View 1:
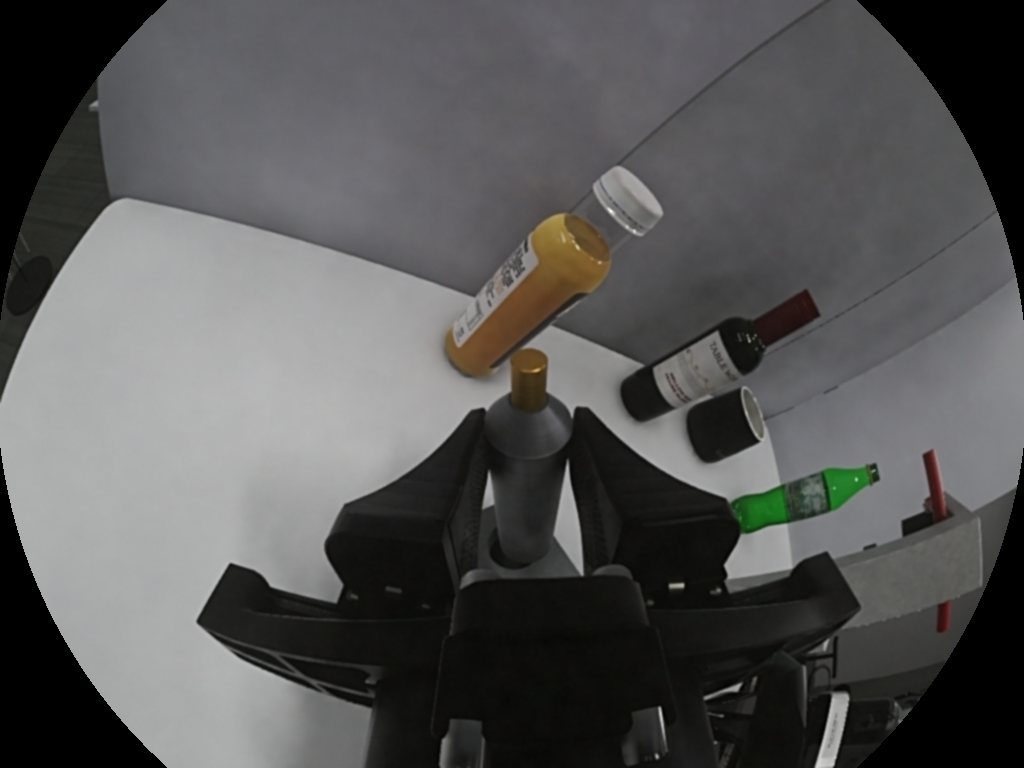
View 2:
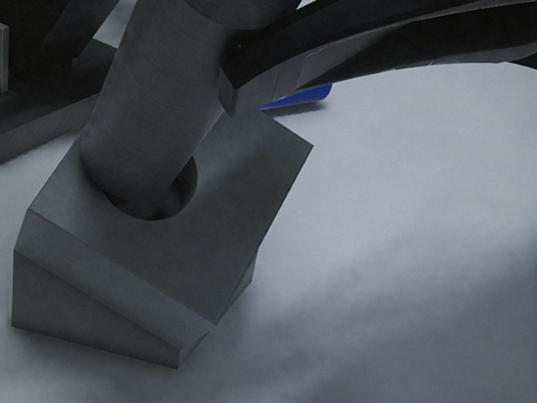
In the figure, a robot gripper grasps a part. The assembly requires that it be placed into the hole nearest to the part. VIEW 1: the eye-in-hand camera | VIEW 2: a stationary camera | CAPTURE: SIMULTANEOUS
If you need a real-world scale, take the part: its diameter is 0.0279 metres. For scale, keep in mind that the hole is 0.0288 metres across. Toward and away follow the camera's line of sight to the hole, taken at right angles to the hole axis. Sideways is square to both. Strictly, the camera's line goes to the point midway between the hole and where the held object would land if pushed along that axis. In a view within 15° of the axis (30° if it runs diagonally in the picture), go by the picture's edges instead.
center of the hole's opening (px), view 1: (514, 544)
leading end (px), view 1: (525, 540)
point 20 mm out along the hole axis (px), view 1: (513, 530)
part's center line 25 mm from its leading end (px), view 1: (526, 521)
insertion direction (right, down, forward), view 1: [0.02, 0.72, 0.69]
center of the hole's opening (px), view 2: (148, 171)
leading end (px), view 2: (130, 154)
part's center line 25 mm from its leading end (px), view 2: (150, 119)
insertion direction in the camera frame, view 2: [-0.34, 0.32, 0.89]
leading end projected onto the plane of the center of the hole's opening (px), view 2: (130, 155)
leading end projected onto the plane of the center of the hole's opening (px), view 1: (525, 541)

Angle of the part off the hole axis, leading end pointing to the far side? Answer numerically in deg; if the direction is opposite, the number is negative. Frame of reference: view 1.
-1

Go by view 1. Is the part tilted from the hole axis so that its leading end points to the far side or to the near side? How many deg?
1° to the near side

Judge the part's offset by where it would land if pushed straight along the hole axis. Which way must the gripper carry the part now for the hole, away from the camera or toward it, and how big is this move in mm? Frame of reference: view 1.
Toward the camera, 2.1 mm.

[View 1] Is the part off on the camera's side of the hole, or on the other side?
the other side

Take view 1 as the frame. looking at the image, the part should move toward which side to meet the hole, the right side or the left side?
the left side

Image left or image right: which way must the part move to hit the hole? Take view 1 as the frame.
Image left

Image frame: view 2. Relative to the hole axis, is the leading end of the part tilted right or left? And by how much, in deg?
0°
